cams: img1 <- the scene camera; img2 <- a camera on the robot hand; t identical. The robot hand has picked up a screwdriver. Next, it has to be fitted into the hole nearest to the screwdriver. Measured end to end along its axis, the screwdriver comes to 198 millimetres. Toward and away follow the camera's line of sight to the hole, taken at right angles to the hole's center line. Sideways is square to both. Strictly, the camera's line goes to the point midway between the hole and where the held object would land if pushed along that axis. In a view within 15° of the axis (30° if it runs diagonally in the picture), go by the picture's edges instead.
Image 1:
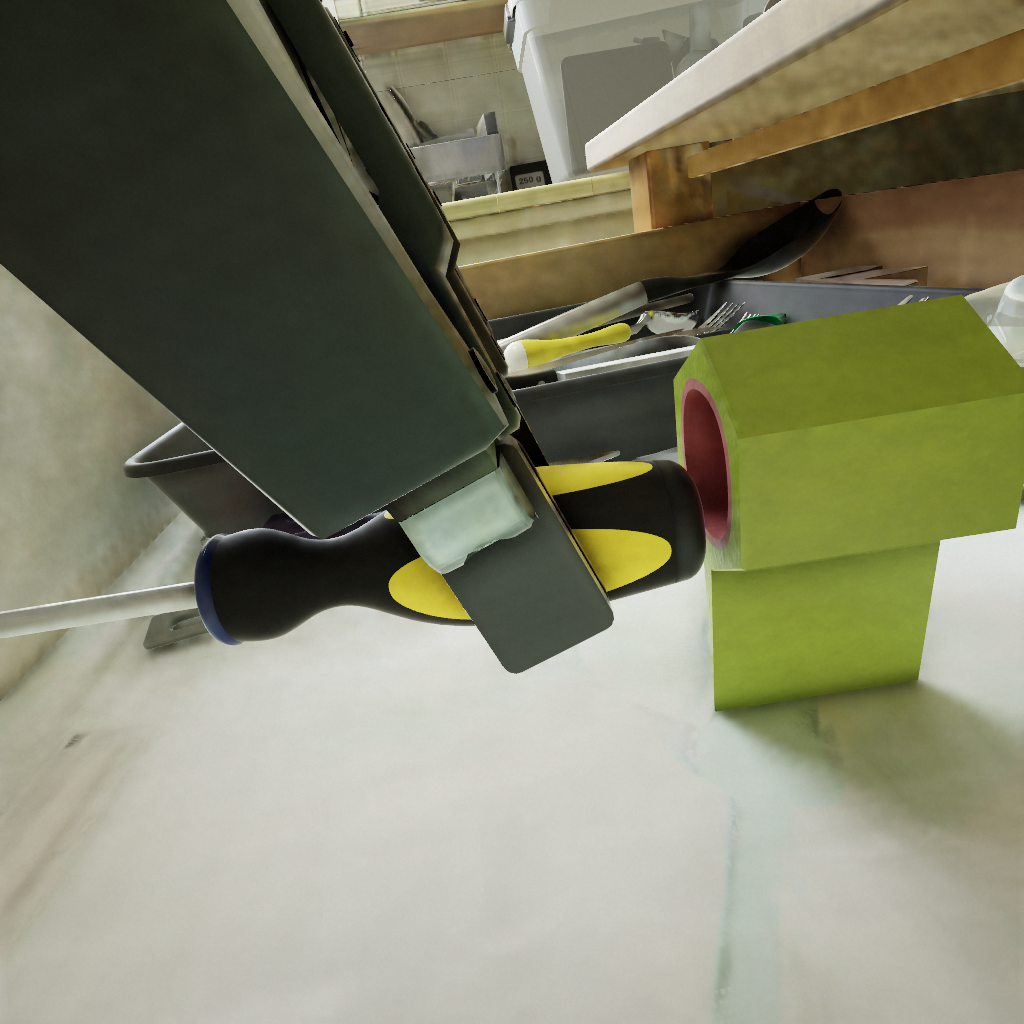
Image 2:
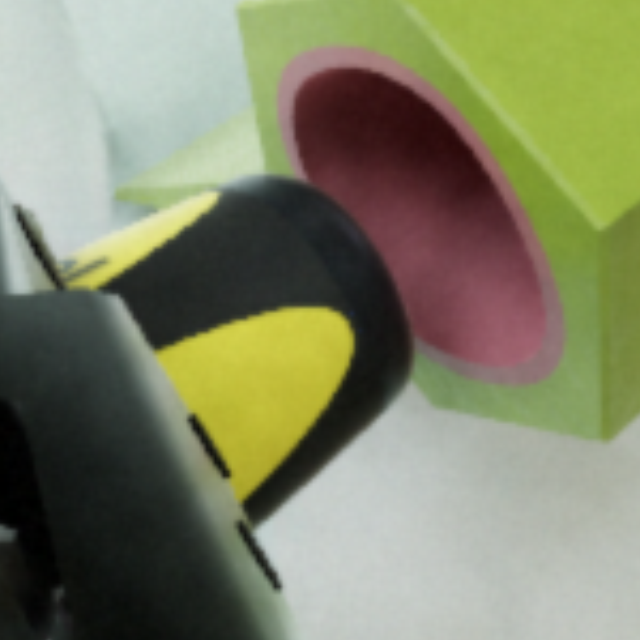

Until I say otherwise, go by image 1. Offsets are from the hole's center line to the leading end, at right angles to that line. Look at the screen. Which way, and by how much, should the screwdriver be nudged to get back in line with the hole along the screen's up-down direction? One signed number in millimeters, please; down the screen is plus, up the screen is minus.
-10 mm
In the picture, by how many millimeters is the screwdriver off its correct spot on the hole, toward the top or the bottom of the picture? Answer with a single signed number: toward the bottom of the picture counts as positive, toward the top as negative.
+10 mm
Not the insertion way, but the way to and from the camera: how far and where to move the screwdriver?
1 mm closer to the camera
